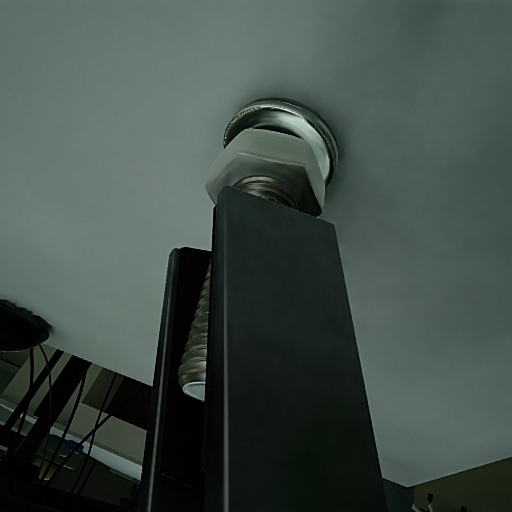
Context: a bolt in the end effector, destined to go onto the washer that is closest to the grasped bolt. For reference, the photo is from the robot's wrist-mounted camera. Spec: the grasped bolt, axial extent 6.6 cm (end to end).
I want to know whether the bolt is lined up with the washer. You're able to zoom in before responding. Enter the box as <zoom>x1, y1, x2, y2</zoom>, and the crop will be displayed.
<zoom>180, 20, 380, 220</zoom>
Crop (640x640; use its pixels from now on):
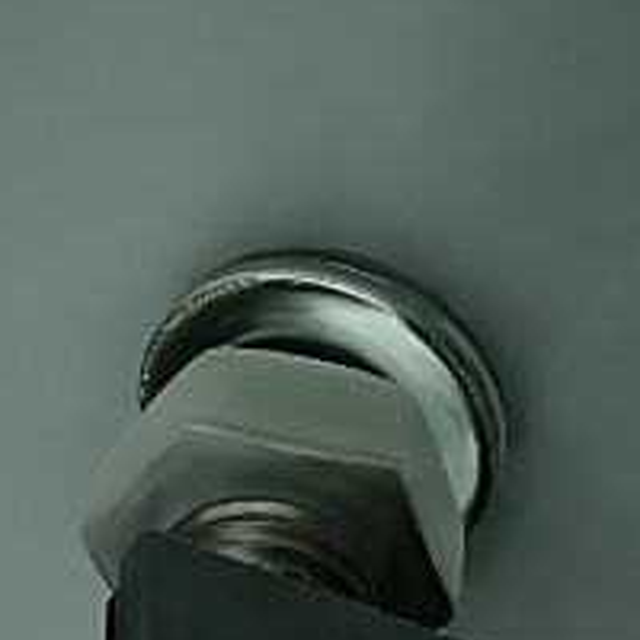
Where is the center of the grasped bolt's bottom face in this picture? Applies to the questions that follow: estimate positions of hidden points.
(287, 488)
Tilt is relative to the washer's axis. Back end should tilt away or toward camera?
away
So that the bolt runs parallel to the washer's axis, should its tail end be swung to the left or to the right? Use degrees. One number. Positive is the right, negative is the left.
-10
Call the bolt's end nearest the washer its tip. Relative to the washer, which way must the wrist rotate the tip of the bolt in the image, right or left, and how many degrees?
Right, 10 degrees
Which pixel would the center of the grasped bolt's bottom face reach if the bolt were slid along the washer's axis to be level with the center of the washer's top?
(316, 430)
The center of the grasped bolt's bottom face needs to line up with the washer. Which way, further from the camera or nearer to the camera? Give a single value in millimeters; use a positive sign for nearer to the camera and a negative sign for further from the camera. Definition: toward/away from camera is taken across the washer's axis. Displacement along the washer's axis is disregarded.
-2
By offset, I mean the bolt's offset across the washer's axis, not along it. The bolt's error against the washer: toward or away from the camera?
Toward
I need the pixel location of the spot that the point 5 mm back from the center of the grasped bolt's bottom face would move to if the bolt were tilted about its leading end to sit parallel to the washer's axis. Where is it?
(269, 524)
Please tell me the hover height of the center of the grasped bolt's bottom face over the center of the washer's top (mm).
9
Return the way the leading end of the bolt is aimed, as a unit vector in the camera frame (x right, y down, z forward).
[0.17, -0.79, 0.58]
